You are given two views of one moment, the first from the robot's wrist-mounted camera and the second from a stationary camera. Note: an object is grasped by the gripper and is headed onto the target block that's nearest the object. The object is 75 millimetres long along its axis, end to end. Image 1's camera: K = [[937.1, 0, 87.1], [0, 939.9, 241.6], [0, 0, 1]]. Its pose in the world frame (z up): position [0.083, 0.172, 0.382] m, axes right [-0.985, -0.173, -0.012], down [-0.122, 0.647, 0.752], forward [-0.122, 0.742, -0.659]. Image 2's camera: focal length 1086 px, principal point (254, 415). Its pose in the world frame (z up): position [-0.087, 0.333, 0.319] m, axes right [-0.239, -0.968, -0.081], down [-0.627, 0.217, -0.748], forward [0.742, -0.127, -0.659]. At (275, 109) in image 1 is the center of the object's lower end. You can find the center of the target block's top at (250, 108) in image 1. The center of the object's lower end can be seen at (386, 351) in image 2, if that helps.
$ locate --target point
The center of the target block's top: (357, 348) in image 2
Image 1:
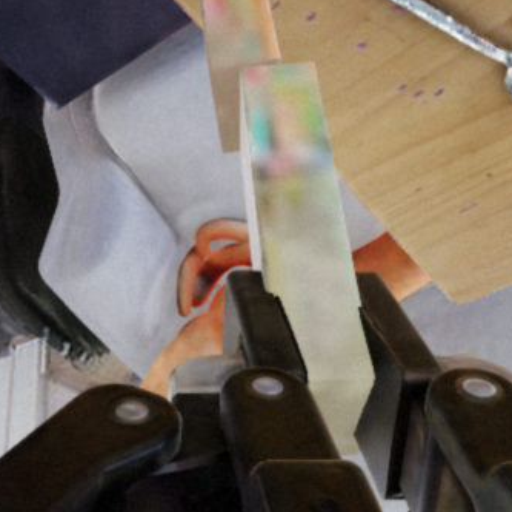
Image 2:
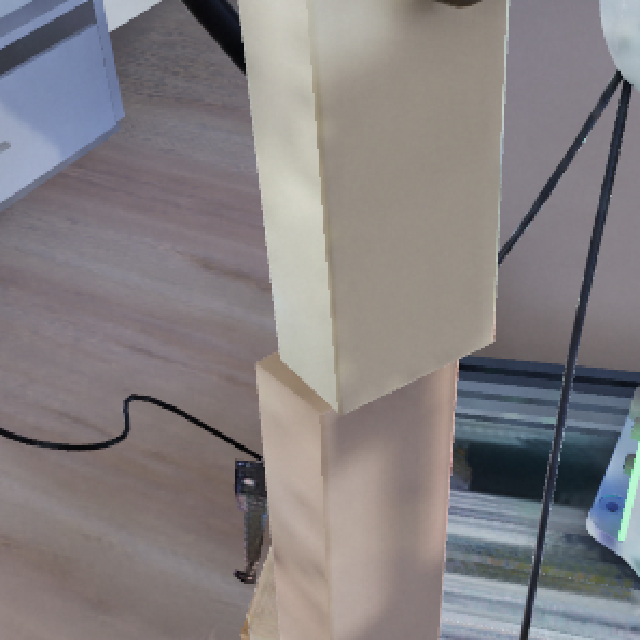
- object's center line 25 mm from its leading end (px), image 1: (288, 194)
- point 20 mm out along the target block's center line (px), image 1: (260, 174)
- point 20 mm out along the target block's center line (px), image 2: (354, 222)
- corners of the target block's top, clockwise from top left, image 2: (251, 361), (388, 288), (463, 334), (322, 416)
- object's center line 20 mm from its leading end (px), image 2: (383, 221)
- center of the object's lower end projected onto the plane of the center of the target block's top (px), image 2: (386, 363)
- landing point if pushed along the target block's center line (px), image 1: (274, 102)
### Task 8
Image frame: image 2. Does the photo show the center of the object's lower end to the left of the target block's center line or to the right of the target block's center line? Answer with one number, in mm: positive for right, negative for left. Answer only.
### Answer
3.9
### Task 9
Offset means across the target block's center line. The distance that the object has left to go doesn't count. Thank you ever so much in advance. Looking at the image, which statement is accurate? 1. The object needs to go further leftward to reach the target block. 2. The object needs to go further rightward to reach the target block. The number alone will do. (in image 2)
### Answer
1
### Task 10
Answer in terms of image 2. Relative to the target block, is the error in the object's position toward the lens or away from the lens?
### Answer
Toward the lens
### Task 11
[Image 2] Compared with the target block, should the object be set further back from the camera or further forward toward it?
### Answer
Further back
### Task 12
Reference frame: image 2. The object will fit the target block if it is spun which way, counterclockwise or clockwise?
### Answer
counterclockwise
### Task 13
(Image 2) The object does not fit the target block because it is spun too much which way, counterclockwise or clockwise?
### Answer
clockwise
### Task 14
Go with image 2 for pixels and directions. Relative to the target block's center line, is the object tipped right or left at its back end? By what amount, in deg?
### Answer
1 degree left
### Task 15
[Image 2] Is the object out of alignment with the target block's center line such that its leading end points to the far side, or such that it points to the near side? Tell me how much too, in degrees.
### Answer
1 degree to the near side
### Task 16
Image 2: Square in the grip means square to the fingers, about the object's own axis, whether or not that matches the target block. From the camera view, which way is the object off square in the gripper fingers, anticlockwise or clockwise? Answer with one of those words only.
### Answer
anticlockwise
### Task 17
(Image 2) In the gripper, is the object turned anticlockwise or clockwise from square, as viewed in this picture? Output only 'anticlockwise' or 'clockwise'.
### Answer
anticlockwise
